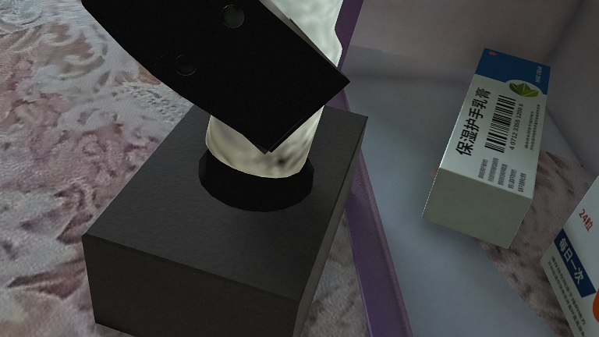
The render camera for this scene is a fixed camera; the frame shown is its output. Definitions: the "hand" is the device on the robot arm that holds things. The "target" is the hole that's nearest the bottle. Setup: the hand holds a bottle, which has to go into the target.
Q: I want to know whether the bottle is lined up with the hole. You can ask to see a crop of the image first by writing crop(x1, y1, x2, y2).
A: crop(60, 20, 370, 330)
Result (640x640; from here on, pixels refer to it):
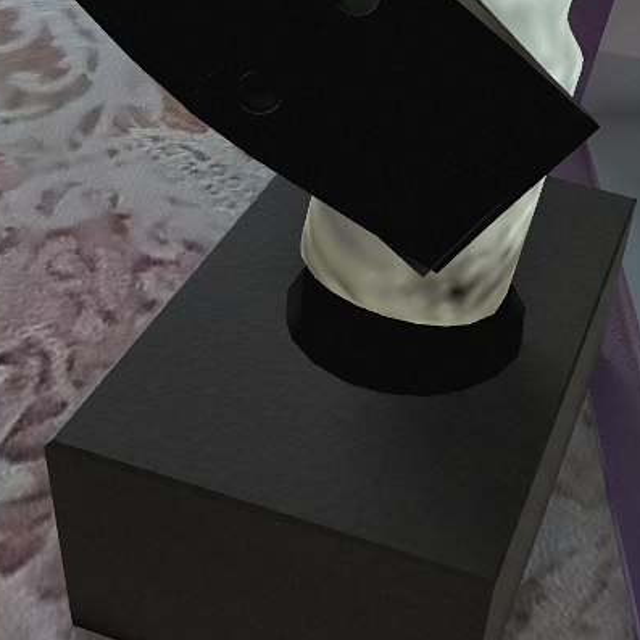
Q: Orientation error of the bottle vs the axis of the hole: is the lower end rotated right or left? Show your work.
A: Lower end at (399, 282)
10 mm back along its center line: (418, 218)
If it were straight, that would be at (404, 225)
The difference has a component of 12.5 px right
At about 7.27 px/mm, that's 12.5 / 7.27 = 1.7 mm
Its tail end leans asin(1.7 / 10) = 10° that way, so its lower end points left
Answer: left
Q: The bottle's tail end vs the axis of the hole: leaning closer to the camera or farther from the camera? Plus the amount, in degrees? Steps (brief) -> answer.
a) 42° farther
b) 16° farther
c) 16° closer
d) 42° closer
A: If it were straight, the bottle would be seen about 52° from end-on
It's seen about 68° from end-on
Its tail end leans 68 - 52 = 16° farther from the camera, so its lower end points closer to the camera
Answer: b
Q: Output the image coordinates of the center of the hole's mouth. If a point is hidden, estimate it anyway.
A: (407, 311)
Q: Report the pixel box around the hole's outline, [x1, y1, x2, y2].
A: [284, 239, 526, 395]
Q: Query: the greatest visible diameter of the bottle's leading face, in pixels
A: 206 px
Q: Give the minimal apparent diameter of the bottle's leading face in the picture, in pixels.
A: 79 px
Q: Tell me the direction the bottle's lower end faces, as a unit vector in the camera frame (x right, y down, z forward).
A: [-0.29, 0.88, 0.38]
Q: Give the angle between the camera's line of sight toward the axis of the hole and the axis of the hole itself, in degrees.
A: 50°
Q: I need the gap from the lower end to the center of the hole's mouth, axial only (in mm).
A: 5.5 mm
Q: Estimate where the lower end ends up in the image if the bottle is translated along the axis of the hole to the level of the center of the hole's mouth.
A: (396, 312)
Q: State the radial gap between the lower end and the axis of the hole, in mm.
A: 1.6 mm
